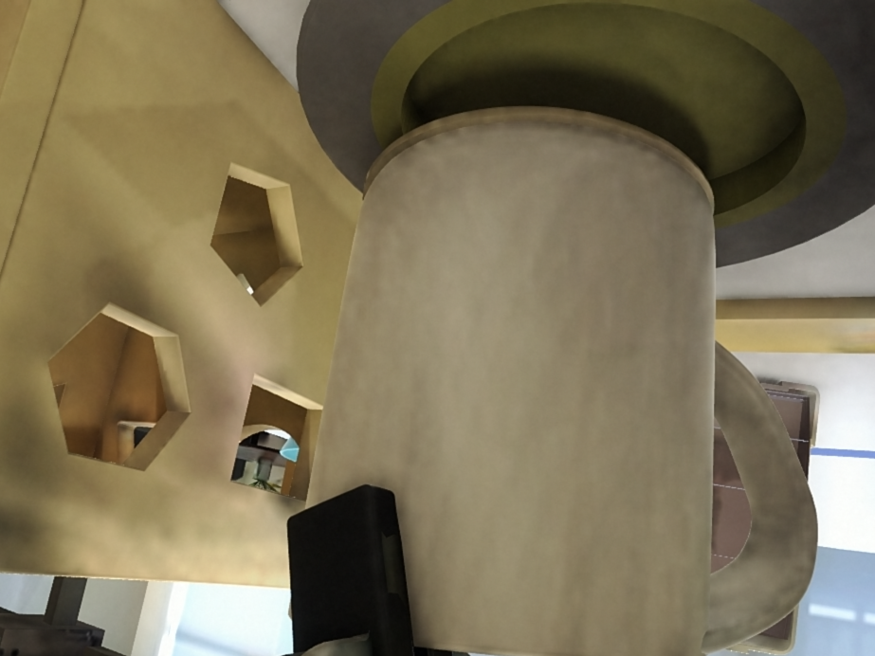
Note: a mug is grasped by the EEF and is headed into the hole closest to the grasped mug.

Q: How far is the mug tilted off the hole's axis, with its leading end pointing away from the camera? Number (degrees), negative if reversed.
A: 2
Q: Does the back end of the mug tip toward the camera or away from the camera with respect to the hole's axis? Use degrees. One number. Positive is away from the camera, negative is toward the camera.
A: -2
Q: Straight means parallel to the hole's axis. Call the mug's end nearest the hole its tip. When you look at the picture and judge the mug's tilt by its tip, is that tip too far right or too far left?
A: The tip is too far left.
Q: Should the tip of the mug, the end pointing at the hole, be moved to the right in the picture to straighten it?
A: Yes
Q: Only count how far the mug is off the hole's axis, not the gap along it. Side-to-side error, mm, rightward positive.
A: -11.0 mm
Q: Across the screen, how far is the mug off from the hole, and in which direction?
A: 11.0 mm to the left
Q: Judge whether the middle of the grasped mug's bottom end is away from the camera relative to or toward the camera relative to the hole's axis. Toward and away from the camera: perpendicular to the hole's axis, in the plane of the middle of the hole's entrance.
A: away
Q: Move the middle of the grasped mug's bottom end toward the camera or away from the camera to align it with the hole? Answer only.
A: toward
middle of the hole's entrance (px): (589, 149)
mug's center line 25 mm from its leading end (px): (521, 308)
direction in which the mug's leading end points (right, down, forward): [0.13, -0.97, 0.19]
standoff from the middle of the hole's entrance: 9.0 mm
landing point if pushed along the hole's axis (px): (537, 181)
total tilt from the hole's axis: 4°
